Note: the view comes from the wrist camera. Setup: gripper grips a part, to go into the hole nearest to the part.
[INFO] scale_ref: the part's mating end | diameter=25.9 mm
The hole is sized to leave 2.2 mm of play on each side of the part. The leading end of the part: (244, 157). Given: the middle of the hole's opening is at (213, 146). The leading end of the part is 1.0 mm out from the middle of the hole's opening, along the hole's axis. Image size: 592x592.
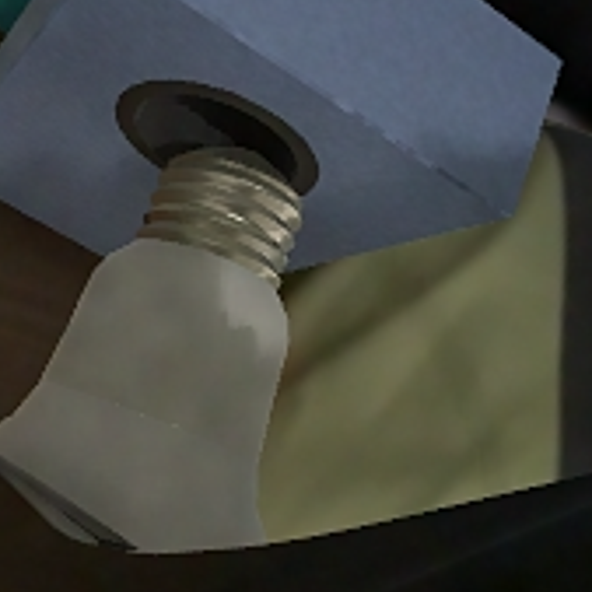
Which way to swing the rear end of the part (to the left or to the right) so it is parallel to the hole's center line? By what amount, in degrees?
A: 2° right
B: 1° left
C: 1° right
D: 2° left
D
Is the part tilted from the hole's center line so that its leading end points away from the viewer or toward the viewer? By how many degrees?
Toward, 6°
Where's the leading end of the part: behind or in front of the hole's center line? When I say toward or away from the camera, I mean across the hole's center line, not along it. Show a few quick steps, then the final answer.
Leading end at (244, 157), hole at (213, 146)
Gap along the axis ≈ 1.0 mm
Pushed straight in, it lands at (246, 152)
Its miss has a component of 6.5 px toward the viewer
Scale that way ≈ 2.67 px/mm
Offset = 6.5 / 2.67 = 2.4 mm
=> In front
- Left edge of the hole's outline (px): (134, 115)
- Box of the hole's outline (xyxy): [134, 93, 298, 192]
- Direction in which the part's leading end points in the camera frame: [0.36, -0.92, 0.14]
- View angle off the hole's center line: 63°
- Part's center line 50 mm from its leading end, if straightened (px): (137, 421)
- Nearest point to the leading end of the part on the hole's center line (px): (211, 151)
